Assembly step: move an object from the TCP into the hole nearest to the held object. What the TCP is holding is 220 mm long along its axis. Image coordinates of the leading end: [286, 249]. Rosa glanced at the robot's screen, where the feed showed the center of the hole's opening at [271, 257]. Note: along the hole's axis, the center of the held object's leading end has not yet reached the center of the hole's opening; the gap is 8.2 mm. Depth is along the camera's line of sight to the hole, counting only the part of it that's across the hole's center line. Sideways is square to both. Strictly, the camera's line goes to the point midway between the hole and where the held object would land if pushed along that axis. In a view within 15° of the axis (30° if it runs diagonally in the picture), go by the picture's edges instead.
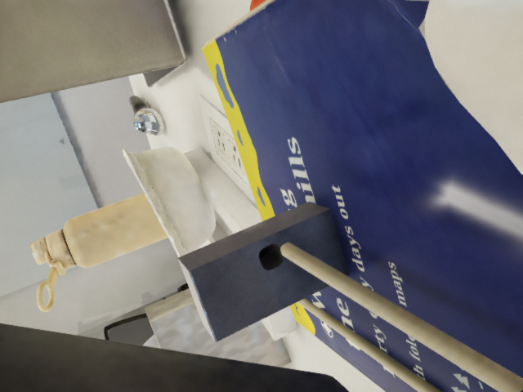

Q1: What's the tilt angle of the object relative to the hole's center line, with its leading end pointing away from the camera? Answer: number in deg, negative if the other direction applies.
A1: -6
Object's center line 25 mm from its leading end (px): [320, 269]
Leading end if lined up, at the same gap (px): [279, 262]
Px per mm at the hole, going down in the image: 2.5
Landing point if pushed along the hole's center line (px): [278, 244]
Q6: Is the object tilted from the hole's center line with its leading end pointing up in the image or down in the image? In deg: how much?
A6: 1° up
